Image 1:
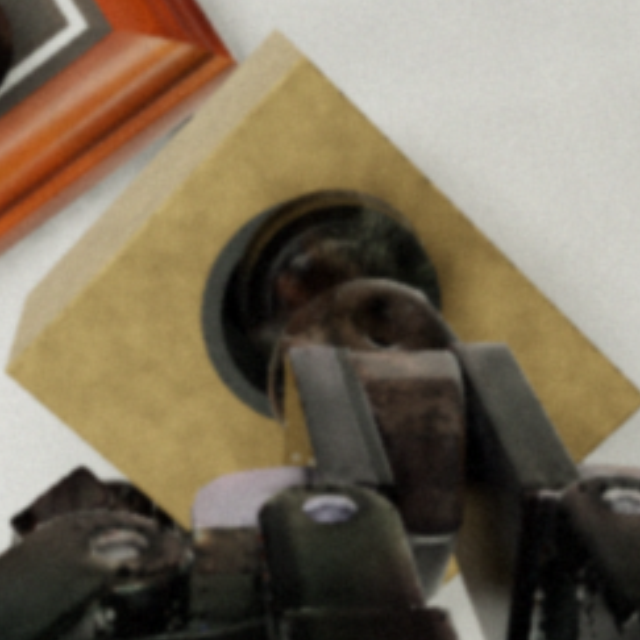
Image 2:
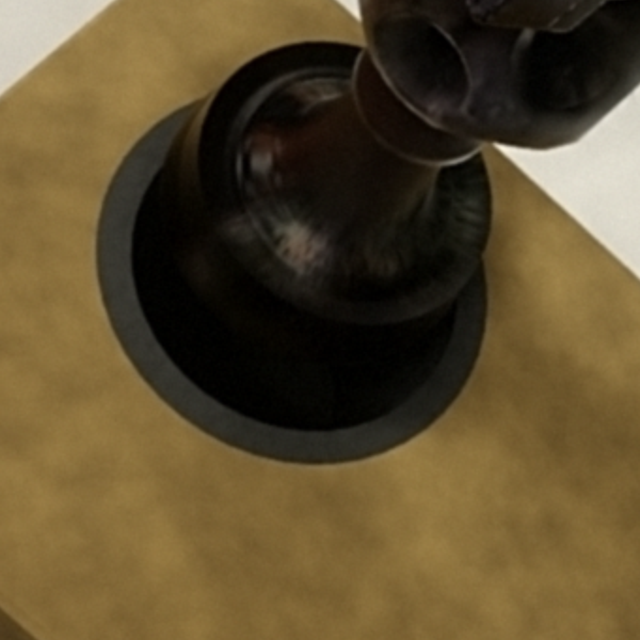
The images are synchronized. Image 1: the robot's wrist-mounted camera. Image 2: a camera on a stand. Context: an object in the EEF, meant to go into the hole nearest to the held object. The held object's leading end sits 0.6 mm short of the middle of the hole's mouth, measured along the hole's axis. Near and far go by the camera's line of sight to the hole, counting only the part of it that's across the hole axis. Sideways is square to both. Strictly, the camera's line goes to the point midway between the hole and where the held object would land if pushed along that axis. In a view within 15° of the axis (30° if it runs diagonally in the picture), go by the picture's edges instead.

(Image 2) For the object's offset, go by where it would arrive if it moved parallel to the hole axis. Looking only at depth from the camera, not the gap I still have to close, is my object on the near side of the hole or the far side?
It's on the far side.
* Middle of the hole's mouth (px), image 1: (321, 314)
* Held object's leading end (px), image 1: (332, 283)
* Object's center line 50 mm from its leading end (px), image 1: (384, 382)
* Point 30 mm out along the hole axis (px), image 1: (345, 371)
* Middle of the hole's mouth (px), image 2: (300, 269)
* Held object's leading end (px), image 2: (314, 218)
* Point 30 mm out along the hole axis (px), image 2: (429, 130)
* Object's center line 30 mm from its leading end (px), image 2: (445, 75)
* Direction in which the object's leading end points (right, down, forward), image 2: [-0.52, 0.43, 0.73]
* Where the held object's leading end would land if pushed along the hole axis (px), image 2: (312, 220)
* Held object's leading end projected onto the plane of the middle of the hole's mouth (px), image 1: (332, 283)
